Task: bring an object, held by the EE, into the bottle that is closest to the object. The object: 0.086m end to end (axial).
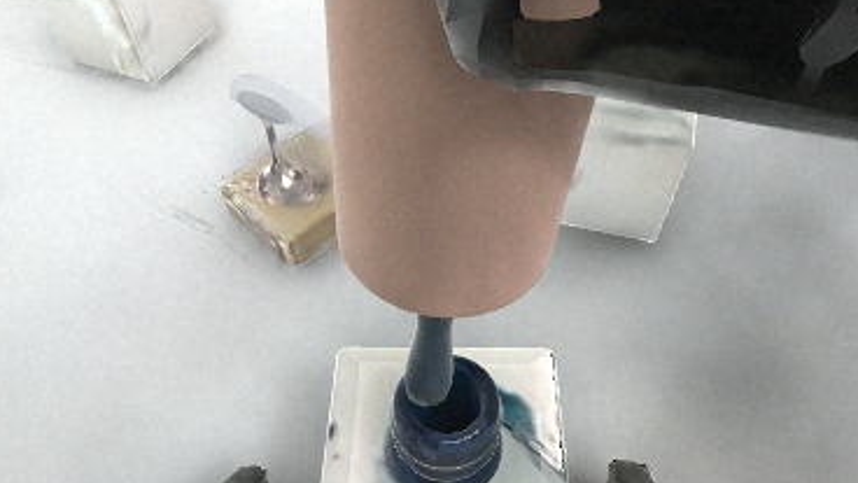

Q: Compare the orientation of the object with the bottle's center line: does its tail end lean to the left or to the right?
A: Right
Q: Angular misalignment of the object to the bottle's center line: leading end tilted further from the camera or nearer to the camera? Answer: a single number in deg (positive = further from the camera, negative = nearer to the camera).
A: 0
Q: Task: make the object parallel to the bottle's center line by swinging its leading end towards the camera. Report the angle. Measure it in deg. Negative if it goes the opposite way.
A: 0
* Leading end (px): [426, 391]
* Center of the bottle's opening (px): [446, 397]
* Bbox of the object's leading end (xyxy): [405, 372, 447, 411]
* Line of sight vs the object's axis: 28 deg
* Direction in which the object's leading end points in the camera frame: [-0.09, 0.62, 0.78]
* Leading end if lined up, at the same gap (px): [446, 388]
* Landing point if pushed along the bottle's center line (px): [427, 400]
